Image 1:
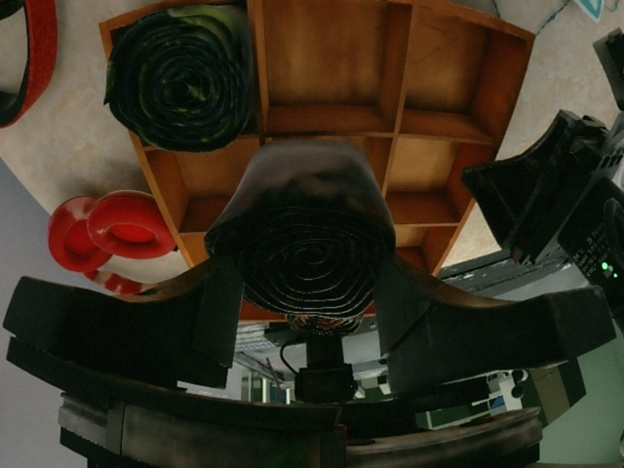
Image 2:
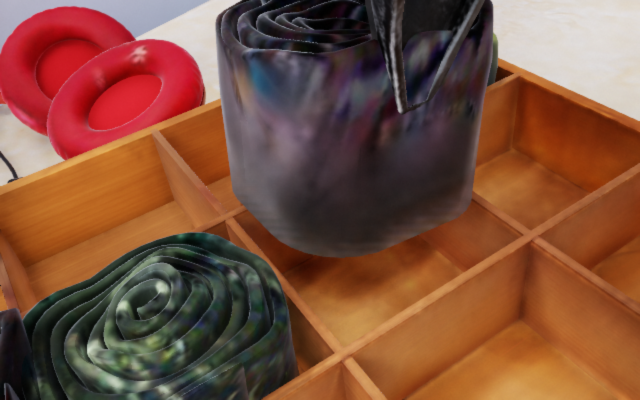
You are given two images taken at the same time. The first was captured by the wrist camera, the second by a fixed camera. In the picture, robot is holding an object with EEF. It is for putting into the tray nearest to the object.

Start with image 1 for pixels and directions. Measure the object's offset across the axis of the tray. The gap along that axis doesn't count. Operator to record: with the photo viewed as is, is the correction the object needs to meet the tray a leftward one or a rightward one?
Rightward
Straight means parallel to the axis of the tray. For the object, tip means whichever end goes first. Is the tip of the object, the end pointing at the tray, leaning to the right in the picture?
Yes
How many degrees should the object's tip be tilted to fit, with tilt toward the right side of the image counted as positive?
-3°
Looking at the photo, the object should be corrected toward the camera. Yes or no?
No
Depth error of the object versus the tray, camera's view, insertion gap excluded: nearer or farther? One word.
nearer
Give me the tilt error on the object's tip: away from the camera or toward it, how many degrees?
Away from the camera, 8°
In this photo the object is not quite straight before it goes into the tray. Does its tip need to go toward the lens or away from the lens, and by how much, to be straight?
Toward the lens, 8°
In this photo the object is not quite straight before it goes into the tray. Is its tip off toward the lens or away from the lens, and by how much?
Away from the lens, 8°
